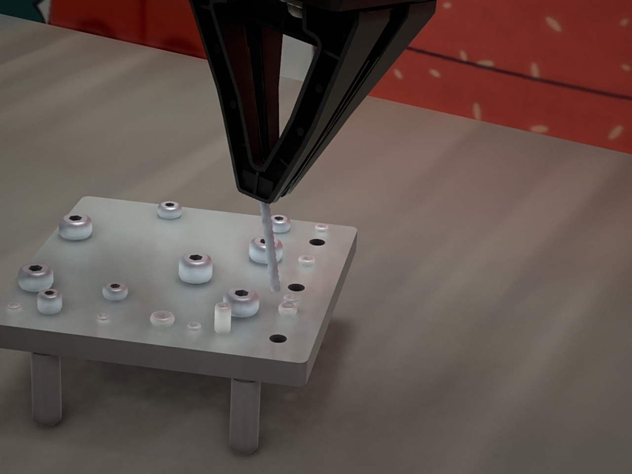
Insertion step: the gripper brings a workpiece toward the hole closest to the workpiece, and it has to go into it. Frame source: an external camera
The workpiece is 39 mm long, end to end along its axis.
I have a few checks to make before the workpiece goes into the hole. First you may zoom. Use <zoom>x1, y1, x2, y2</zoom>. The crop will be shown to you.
<zoom>160, 170, 350, 360</zoom>
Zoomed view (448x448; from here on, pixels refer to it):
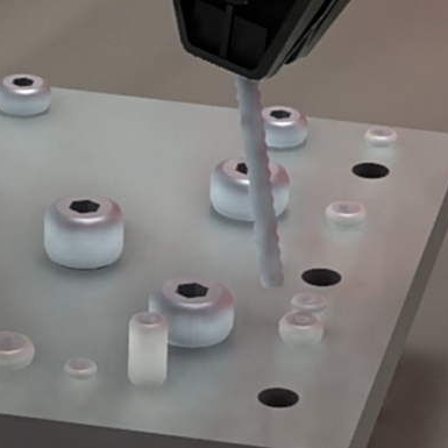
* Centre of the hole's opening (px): (278, 397)
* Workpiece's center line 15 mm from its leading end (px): (259, 181)
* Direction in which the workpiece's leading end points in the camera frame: [0.12, 0.98, 0.14]
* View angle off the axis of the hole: 62 degrees
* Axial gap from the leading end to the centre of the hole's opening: 17.2 mm
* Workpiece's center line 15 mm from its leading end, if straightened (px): (277, 190)
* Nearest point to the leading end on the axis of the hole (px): (283, 290)
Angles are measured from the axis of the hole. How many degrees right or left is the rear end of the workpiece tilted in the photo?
10° left.
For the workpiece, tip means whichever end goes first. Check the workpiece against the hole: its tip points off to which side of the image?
Right
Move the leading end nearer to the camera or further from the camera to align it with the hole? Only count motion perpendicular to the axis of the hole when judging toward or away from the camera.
Nearer
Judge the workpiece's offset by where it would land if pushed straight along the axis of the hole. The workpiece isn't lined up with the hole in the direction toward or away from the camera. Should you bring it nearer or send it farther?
Nearer
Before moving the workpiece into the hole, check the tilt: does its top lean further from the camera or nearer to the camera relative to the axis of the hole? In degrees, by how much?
16 degrees further
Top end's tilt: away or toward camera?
away
